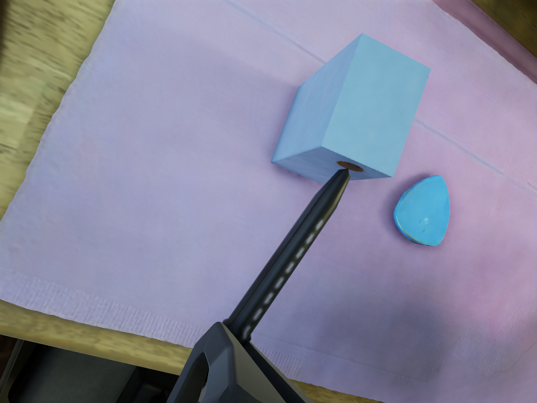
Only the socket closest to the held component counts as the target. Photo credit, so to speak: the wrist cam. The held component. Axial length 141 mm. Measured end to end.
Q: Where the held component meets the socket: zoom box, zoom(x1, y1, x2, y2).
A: zoom(280, 130, 410, 260)
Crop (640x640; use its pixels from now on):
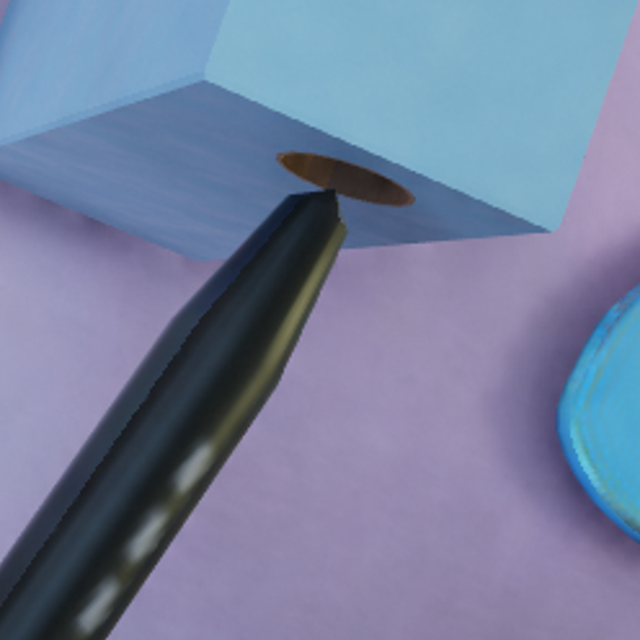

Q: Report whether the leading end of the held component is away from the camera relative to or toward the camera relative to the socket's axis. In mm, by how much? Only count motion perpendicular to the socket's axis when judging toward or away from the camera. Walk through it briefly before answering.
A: Leading end at [335, 188], socket at [345, 179]
Gap along the axis ≈ 2.3 mm
Pushed straight in, it lands at [344, 162]
Its miss has a component of 15.4 px toward the camera
Scale that way ≈ 2.61 px/mm
Offset = 15.4 / 2.61 = 5.9 mm
=> 5.9 mm toward

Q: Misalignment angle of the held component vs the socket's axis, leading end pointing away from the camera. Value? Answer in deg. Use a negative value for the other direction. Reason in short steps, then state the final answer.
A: If it were straight, the held component would be seen about 78° from end-on
It's seen about 73° from end-on
Its rear end leans 78 - 73 = 5° toward the camera, so its leading end points away from the camera
=> 5

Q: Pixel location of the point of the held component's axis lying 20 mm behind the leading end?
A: [201, 384]

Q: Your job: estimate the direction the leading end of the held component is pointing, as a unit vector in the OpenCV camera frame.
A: [0.57, -0.81, 0.13]

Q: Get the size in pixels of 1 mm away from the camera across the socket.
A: 2.5

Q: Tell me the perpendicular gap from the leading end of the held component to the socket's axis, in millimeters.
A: 5.9
